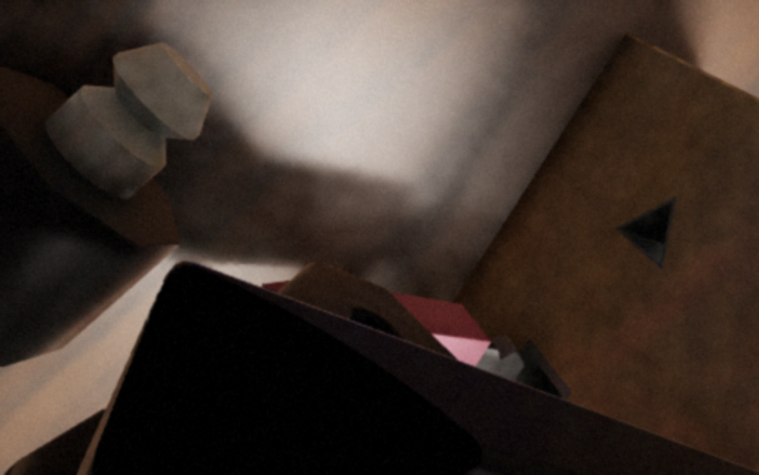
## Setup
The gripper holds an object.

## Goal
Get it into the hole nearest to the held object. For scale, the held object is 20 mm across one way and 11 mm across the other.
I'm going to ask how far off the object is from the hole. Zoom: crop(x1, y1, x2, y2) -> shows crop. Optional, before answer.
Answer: crop(350, 185, 640, 475)
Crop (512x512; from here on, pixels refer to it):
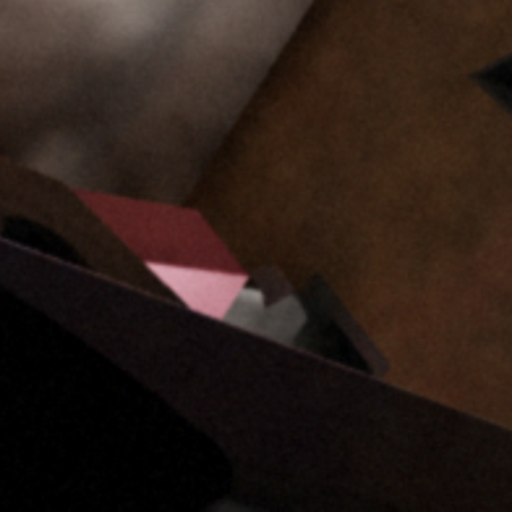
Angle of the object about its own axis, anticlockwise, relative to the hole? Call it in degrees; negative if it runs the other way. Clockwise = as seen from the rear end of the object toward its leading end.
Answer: 1.7
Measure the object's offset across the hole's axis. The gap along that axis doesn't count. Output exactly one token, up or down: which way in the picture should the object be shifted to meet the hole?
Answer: down
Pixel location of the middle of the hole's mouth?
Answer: (290, 398)
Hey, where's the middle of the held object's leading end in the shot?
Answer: (282, 326)
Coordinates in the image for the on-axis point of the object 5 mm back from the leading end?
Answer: (251, 322)
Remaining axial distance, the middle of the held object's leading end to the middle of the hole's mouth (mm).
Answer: 2.2 mm
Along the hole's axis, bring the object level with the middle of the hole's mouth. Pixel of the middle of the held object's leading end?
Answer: (295, 327)
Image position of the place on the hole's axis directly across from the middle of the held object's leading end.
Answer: (277, 397)
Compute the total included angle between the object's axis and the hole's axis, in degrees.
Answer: 1.0°
